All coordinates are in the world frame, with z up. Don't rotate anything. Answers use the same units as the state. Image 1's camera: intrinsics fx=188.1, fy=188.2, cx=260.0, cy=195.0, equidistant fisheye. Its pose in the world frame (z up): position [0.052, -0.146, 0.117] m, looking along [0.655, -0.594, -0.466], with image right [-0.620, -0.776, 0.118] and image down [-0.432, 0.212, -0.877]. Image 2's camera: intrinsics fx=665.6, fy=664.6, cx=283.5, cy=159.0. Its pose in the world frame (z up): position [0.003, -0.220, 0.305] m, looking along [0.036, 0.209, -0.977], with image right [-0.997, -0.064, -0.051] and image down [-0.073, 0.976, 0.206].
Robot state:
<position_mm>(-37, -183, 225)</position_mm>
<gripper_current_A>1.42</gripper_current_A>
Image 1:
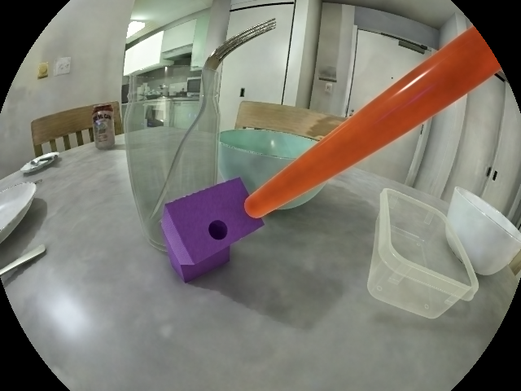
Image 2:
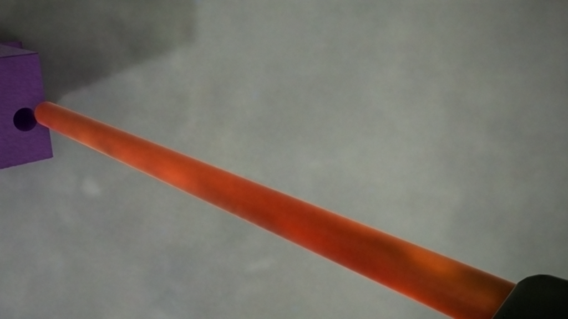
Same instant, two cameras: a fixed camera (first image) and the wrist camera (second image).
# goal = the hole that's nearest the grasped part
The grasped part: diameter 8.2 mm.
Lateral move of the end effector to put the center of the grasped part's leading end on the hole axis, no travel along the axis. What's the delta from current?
(-1, 6, -1)
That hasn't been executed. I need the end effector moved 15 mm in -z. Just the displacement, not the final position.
(0, 0, -15)
